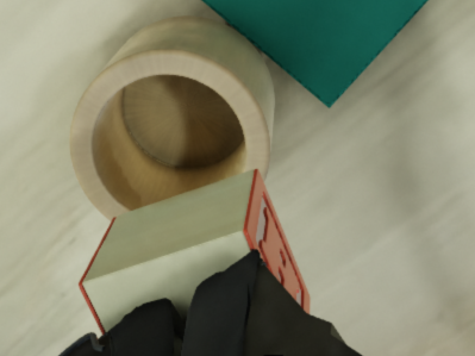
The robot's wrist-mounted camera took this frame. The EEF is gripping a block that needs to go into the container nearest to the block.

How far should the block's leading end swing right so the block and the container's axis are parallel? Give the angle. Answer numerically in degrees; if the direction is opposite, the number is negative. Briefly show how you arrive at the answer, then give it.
Leading end at [212, 257]
10 mm back along its center line: [206, 280]
If it were straight, that would be at [208, 279]
The difference has a component of 0.9 px left
At about 5.39 px/mm, that's 0.9 / 5.39 = 0.2 mm
Its rear end leans asin(0.2 / 10) = 1° that way, so its leading end points right
So: -1
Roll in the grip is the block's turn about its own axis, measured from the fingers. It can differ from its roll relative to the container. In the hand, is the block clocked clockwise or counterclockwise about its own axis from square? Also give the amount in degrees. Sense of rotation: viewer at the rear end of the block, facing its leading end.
clockwise, 4°
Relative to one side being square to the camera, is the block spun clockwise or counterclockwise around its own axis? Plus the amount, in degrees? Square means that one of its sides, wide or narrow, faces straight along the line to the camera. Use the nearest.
counterclockwise, 35°
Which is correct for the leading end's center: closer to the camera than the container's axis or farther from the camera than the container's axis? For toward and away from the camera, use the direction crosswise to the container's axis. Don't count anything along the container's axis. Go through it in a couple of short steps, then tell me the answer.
Leading end at [212, 257], container at [168, 150]
Gap along the axis ≈ 86.8 mm
Pushed straight in, it lands at [238, 130]
Its miss has a component of 39.9 px closer to the camera
Scale that way ≈ 3.34 px/mm
Offset = 39.9 / 3.34 = 11.9 mm
So: closer
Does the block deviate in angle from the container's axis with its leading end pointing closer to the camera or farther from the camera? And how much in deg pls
closer, 2°
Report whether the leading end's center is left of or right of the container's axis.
right
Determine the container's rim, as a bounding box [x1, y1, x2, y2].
[92, 75, 245, 222]
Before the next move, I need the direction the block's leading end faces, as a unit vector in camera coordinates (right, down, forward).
[0.10, -0.37, 0.92]
